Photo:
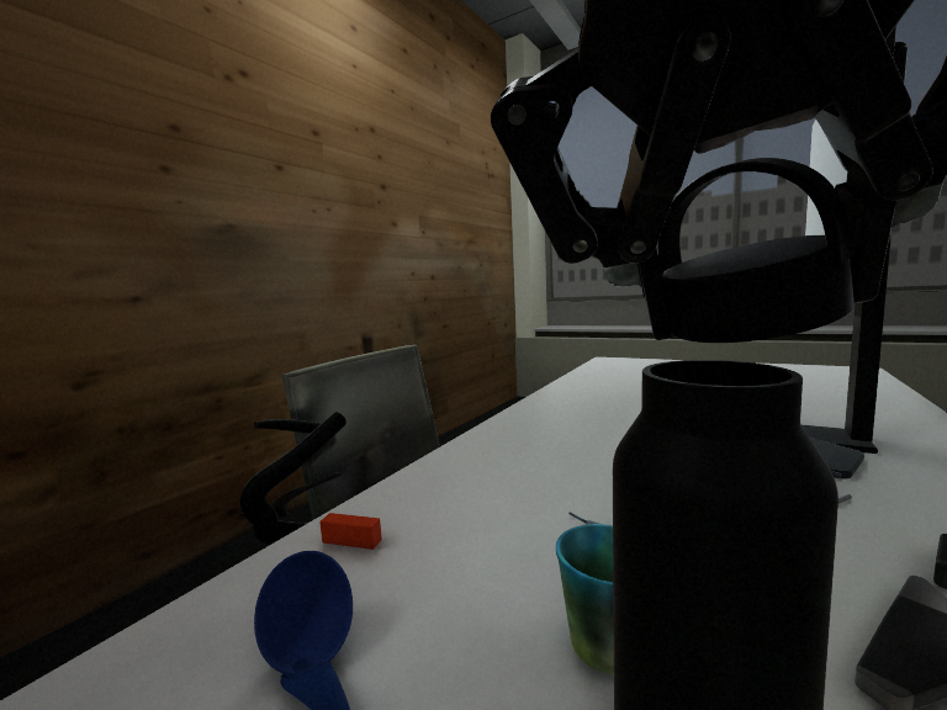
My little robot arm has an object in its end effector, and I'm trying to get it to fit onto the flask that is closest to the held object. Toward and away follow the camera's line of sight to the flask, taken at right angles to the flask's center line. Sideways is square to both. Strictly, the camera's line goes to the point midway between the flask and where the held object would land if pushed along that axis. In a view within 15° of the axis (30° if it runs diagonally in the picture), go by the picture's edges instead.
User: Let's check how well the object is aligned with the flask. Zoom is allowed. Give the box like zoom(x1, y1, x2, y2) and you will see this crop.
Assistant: zoom(507, 60, 947, 500)
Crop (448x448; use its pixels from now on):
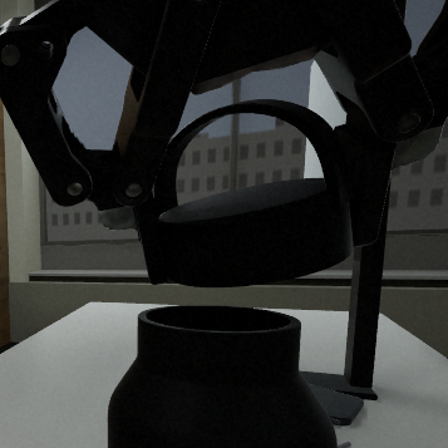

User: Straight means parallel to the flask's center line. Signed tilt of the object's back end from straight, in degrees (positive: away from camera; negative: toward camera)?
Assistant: -11°

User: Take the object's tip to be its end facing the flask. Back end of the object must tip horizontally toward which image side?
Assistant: Right

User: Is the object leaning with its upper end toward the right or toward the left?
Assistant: Its upper end is leaning toward the left.

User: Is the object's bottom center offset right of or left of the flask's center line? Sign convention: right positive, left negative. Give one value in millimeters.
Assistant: 11.0

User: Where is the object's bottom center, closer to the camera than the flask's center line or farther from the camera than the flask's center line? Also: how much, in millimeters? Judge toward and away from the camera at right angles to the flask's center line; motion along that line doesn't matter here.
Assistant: Can't tell exactly from this view: probably between 11.0 mm farther and 21.0 mm farther. I'd look again from closer, or from another side.
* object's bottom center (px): [249, 261]
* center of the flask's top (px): [213, 316]
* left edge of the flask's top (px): [137, 313]
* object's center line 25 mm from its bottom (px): [240, 196]
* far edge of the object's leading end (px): [245, 242]
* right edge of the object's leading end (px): [352, 247]
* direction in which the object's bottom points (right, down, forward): [0.28, 0.93, 0.23]
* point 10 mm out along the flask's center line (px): [214, 289]
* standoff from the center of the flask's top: 19.0 mm
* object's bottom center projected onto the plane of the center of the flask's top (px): [247, 309]
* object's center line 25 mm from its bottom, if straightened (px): [252, 193]
